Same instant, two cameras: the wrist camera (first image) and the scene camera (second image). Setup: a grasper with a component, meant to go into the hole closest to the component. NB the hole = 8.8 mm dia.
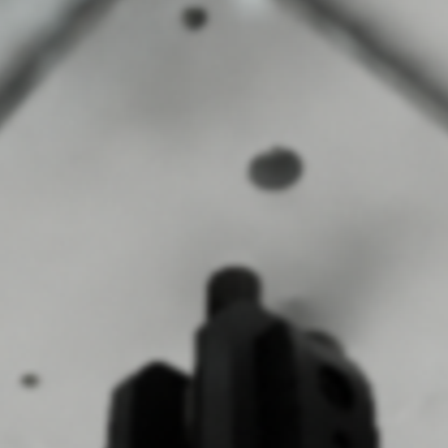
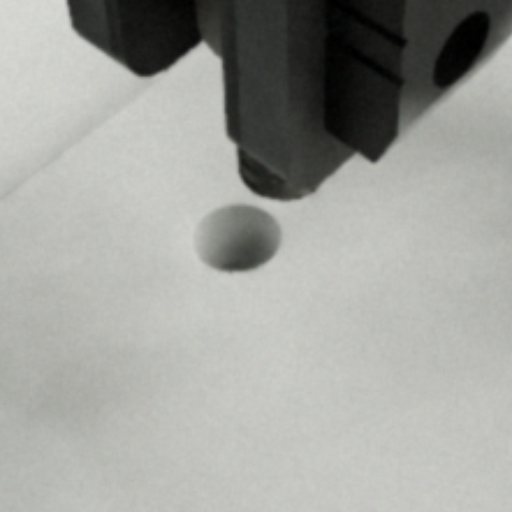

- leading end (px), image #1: (233, 282)
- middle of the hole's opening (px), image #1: (275, 170)
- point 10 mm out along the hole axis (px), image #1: (283, 211)
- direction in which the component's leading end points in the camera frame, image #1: [0.00, -0.58, 0.81]
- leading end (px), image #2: (283, 168)
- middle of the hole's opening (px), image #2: (236, 236)
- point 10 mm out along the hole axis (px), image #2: (229, 169)
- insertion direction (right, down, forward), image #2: [0.12, 0.75, 0.65]
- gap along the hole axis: 19 mm
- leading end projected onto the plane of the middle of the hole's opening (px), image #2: (293, 301)
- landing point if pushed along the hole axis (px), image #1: (223, 199)

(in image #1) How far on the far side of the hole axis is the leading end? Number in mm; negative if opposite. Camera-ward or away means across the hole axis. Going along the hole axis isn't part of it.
5

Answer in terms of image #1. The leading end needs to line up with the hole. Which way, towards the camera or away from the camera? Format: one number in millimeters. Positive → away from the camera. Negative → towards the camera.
-5

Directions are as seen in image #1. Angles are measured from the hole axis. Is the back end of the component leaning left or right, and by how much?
Left, 6°

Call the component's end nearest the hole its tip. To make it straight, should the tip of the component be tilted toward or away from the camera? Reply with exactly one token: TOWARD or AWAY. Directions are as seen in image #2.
TOWARD

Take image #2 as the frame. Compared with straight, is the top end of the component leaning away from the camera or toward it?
Toward
